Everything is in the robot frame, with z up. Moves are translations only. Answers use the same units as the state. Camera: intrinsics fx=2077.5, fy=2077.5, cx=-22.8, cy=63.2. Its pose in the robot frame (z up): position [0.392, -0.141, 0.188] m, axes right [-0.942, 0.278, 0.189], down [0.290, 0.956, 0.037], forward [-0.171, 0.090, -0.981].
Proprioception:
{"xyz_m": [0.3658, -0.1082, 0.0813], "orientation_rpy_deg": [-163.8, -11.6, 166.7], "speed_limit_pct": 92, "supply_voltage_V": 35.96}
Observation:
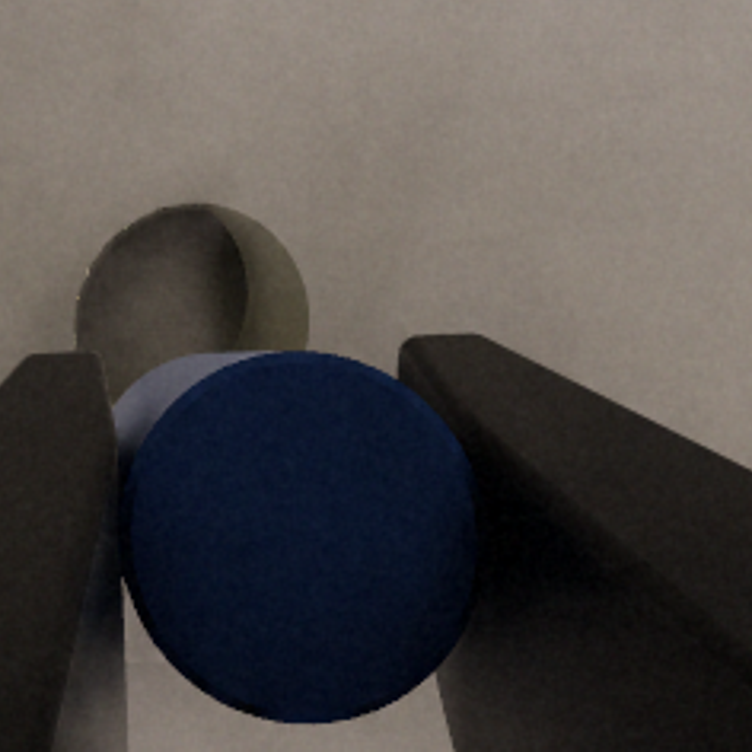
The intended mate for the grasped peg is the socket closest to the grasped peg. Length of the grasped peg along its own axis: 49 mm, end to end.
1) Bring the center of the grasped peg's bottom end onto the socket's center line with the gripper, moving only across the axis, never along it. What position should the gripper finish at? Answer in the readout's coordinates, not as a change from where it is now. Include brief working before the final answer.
Now at [0.3658, -0.1082, 0.0813]
Move by [-0.0029, -0.0085, 0.0000]
x: 0.3658 - 0.0029 = 0.3629
y: -0.1082 - 0.0085 = -0.1167
z: 0.0813 + 0.0000 = 0.0813
So: [0.3629, -0.1167, 0.0813]
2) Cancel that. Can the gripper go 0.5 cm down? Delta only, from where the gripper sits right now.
[0.0000, 0.0000, -0.0050]
